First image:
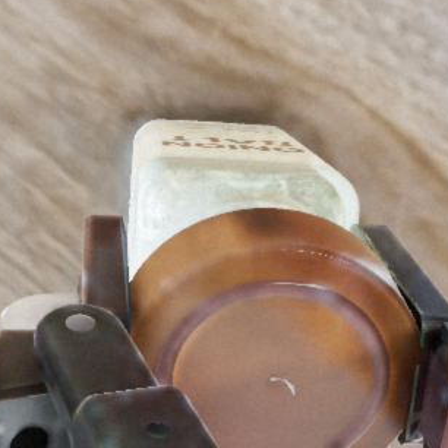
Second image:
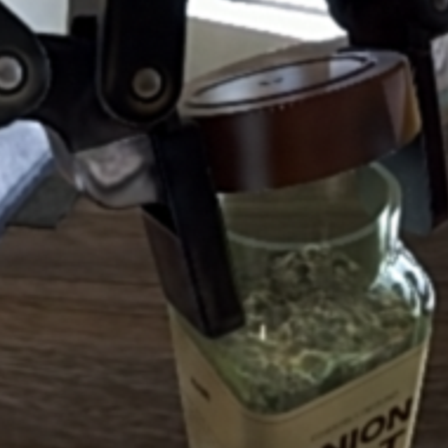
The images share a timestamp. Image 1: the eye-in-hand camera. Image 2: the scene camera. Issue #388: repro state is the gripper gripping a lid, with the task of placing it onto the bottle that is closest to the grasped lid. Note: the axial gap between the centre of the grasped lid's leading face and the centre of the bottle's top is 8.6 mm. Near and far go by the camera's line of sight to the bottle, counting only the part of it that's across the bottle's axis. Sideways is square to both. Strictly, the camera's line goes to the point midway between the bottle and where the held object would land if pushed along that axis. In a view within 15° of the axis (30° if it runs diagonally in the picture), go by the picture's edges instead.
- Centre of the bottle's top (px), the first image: [252, 313]
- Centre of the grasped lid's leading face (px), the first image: [258, 334]
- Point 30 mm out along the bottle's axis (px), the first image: [279, 382]
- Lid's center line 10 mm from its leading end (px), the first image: [269, 372]
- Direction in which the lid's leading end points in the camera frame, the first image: [0.01, -0.39, 0.92]
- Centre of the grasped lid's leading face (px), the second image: [293, 146]
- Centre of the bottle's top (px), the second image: [295, 190]
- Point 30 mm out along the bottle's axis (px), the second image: [292, 29]
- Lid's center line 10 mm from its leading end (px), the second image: [281, 91]
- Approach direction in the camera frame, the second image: [0.05, 0.95, 0.32]
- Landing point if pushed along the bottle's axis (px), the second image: [293, 188]
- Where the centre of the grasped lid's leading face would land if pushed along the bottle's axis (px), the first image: [251, 317]

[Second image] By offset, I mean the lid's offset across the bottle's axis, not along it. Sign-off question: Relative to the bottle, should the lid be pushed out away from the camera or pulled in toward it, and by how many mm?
In toward the camera, 0.6 mm

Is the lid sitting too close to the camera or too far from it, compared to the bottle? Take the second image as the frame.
Too far

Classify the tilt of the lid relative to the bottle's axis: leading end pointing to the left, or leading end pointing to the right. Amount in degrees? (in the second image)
11° right

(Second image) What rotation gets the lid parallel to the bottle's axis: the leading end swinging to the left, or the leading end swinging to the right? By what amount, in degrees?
11° left

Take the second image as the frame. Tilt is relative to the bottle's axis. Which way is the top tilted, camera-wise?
Away from the camera.

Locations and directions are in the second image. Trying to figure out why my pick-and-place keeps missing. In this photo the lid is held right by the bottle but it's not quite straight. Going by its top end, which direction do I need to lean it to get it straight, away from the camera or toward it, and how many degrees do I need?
Toward the camera, 10°
